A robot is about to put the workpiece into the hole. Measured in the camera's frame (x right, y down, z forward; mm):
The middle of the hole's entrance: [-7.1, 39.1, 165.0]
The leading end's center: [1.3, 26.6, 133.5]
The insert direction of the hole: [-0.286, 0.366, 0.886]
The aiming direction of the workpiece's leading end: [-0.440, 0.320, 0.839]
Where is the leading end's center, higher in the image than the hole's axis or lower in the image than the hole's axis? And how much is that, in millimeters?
Lower, 0.4 mm
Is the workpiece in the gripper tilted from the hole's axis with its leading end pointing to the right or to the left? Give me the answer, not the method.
Left
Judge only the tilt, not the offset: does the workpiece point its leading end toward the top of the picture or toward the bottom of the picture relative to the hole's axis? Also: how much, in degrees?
Up, 1°
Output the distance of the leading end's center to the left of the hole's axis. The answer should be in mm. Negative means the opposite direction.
1.6
